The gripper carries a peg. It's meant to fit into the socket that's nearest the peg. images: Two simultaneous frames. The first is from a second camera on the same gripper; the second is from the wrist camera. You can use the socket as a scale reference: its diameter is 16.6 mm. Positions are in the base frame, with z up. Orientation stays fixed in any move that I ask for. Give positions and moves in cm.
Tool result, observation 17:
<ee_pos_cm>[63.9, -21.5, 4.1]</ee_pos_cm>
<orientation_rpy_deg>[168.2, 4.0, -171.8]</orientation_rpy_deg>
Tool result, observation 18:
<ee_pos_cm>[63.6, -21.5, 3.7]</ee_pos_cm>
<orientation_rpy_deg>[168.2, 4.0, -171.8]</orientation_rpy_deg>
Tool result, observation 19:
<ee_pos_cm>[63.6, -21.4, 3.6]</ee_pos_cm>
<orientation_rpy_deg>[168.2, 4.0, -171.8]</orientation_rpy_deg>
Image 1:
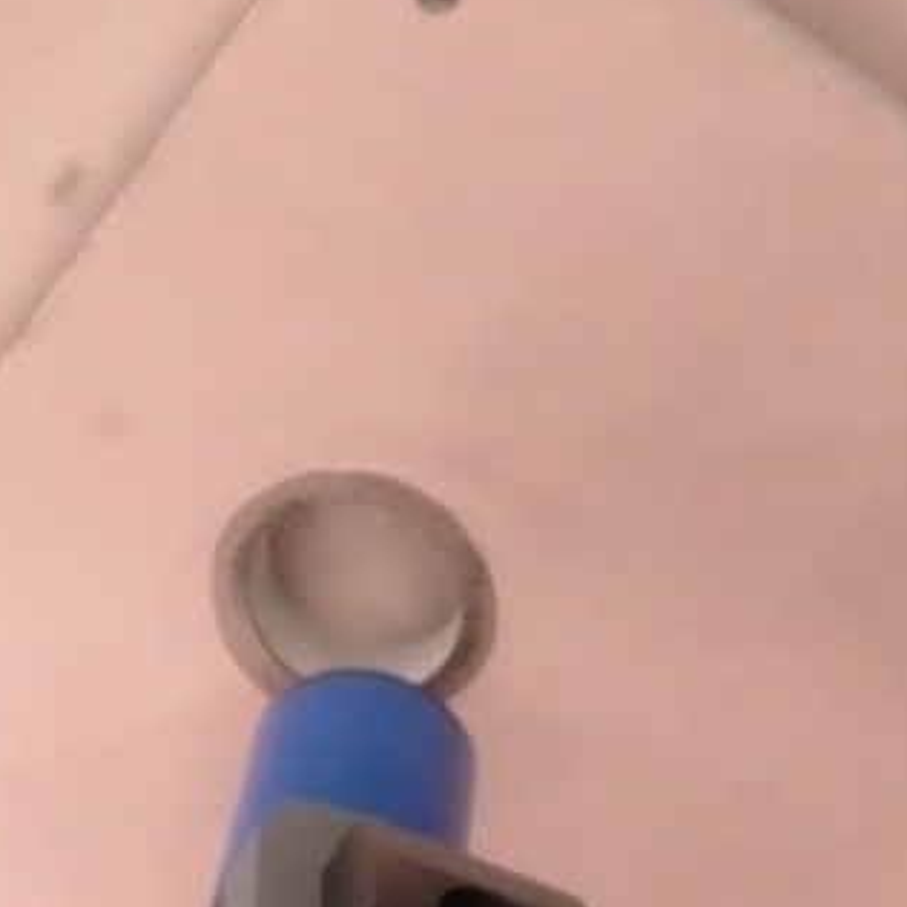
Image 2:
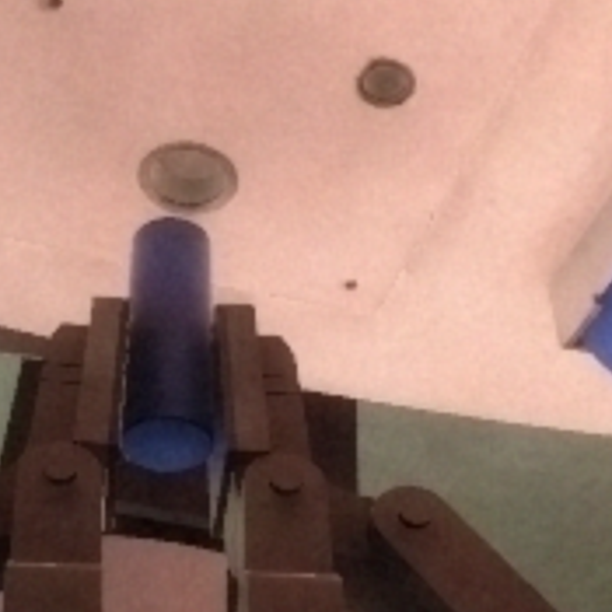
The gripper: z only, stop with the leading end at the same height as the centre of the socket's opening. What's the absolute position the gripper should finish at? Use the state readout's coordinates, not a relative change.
[63.6, -21.4, 1.2]

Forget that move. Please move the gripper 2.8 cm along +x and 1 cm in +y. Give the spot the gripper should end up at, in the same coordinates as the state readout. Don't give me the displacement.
[66.4, -20.4, 3.6]
